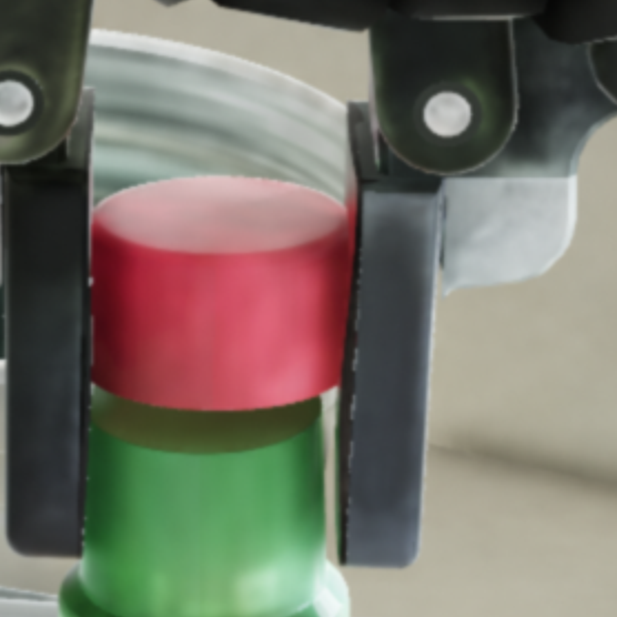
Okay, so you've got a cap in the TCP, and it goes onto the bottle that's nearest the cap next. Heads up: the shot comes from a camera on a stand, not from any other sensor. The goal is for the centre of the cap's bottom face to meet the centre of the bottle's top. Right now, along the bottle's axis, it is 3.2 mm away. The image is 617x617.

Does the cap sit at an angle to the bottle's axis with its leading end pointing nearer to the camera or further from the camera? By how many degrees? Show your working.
If it were straight, the cap would be seen about 66° from end-on
It's seen about 70° from end-on
Its top leans 70 - 66 = 4° further from the camera, so its leading end points nearer to the camera
So: Nearer, 4 degrees
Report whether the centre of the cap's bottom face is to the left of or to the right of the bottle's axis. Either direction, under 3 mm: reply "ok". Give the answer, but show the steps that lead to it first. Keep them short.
Leading end at (216, 364), bottle at (202, 403)
Gap along the axis ≈ 3.2 mm
Pushed straight on, it lands at (216, 397)
Its miss has a component of 13.6 px to the right
Scale that way ≈ 11.35 px/mm
Offset = 13.6 / 11.35 = 1.2 mm
So: ok
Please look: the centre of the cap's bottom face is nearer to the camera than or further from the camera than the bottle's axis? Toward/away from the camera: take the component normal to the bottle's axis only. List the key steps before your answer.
Leading end at (216, 364), bottle at (202, 403)
Gap along the axis ≈ 3.2 mm
Pushed straight on, it lands at (216, 397)
Its miss has a component of 5.6 px further from the camera
Scale that way ≈ 4.72 px/mm
Offset = 5.6 / 4.72 = 1.2 mm
So: Further
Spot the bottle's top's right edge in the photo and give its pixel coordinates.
(323, 403)
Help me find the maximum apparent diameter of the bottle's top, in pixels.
240 px
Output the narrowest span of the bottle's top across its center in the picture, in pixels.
100 px
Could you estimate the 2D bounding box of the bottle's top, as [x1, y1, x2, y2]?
[83, 354, 323, 454]
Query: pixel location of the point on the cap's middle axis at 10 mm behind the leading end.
(217, 257)
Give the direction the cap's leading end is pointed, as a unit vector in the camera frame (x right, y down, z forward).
[0.01, 0.96, 0.29]
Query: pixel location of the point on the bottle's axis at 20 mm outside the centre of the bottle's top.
(202, 193)
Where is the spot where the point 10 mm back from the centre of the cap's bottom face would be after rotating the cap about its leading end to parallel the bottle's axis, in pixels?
(216, 260)
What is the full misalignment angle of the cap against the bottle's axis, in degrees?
4 degrees
